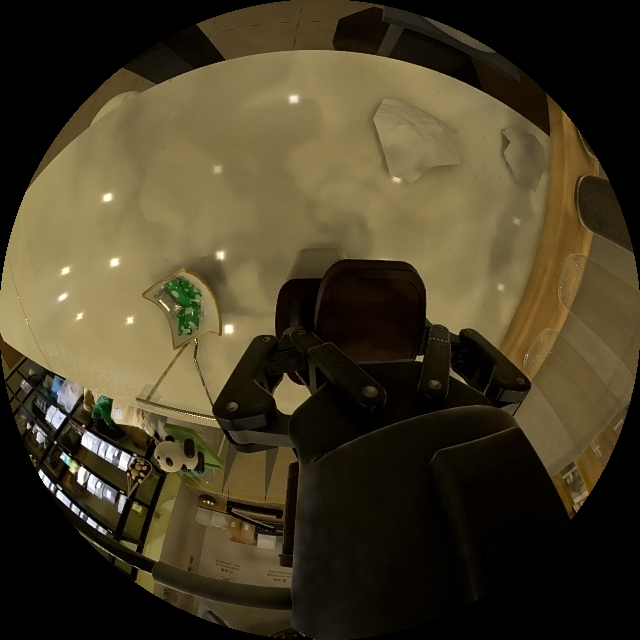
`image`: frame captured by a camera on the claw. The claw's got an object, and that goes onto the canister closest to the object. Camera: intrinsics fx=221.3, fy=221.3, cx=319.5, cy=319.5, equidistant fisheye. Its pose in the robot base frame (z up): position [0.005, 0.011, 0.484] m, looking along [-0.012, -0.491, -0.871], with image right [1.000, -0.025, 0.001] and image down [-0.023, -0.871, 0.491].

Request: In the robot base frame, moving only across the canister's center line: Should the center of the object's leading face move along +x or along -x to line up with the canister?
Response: -x
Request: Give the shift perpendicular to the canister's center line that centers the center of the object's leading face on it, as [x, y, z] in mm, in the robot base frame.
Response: [-30.8, -10.9, 0.0]
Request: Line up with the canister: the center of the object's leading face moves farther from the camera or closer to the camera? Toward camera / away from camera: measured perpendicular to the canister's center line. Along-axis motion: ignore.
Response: farther
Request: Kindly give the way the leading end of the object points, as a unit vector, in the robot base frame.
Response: [0.01, 0.00, -1.00]
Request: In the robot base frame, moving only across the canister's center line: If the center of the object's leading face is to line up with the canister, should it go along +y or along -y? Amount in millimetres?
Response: 10.9 mm -y
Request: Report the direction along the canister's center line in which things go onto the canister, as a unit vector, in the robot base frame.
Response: [0.00, 0.00, -1.00]
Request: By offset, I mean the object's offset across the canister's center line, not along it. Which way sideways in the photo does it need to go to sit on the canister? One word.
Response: left
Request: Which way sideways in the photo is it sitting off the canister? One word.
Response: right
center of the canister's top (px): (321, 340)
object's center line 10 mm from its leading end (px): (370, 341)
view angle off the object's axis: 34.8°
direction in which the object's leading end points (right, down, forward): [0.01, -0.49, 0.87]
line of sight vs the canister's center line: 34.7°
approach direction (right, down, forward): [0.00, -0.49, 0.87]
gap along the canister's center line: 8.9 mm
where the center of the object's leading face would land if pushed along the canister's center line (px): (365, 326)
